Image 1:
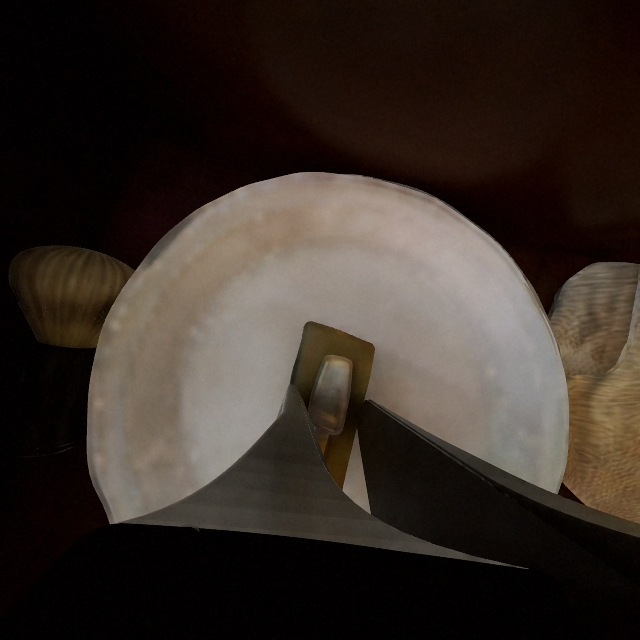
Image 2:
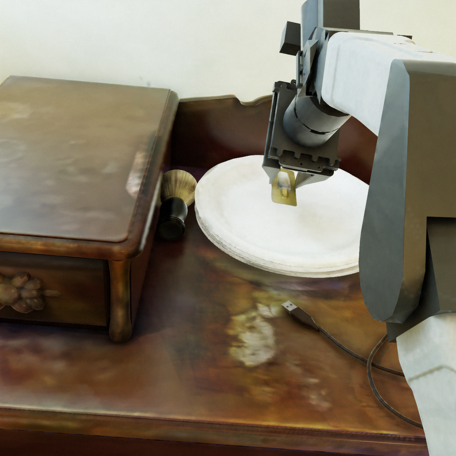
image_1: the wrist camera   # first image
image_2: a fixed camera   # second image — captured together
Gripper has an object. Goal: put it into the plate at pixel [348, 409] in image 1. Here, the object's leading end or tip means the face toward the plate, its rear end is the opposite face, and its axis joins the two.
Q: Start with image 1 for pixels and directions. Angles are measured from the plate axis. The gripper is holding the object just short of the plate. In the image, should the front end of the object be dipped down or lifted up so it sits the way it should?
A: down
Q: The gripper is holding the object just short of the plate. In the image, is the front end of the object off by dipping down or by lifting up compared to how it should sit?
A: up
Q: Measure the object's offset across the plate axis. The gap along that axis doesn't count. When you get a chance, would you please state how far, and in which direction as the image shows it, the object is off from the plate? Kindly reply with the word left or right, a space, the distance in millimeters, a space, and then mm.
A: left 17 mm
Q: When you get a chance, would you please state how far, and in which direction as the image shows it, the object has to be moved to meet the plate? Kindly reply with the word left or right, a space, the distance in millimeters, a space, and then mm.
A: right 17 mm
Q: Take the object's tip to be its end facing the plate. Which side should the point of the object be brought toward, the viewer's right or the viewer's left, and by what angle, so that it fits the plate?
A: The viewer's right, 5°
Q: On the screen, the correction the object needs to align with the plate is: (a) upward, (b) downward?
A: (b) downward
